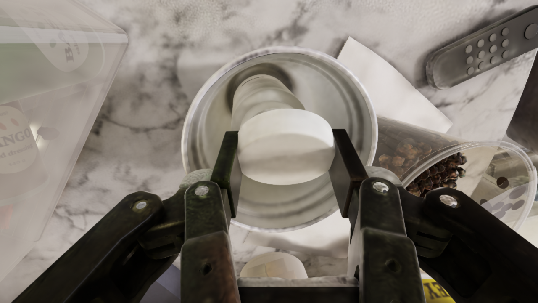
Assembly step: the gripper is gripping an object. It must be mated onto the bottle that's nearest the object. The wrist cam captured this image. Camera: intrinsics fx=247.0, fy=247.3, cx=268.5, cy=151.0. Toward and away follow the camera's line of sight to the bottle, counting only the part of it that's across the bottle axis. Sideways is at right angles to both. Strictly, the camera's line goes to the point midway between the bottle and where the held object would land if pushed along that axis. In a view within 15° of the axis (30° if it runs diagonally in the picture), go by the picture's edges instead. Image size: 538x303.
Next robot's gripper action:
Swing the object's tail end 14.8° right and 28.2° to the near side, pivoting on its leading end. Shift the object 4.9 mm left and 7.4 mm to the far side. Then guide it straight on.
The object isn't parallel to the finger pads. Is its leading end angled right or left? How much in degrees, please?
Left, 0.8°
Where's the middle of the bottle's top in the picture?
(275, 142)
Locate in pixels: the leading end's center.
(284, 141)
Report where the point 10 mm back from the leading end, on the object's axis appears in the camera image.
(285, 158)
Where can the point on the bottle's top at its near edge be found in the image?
(262, 110)
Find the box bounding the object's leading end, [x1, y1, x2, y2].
[236, 107, 332, 165]
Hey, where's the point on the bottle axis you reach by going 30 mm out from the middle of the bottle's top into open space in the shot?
(283, 166)
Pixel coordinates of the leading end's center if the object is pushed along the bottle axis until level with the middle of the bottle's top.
(278, 128)
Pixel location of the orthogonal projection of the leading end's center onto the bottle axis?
(280, 156)
